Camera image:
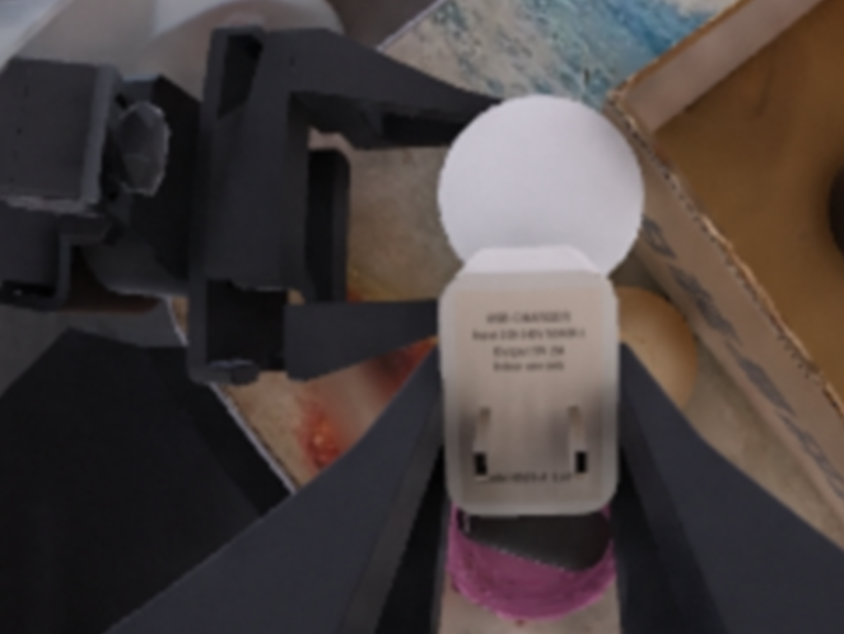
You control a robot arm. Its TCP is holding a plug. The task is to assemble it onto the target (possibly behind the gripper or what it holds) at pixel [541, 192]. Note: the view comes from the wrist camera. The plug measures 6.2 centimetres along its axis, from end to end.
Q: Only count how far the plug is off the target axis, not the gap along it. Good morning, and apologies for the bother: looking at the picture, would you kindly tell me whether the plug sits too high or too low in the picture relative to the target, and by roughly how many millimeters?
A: Too low, by 34.0 mm
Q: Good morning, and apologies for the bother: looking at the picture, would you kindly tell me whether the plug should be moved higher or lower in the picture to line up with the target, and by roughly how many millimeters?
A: Higher, by 34.0 mm
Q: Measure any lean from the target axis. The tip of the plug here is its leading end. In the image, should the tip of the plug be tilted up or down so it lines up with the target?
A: down
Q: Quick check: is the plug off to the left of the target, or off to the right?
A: It's off to the left.
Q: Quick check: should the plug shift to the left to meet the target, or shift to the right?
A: It should shift to the right.
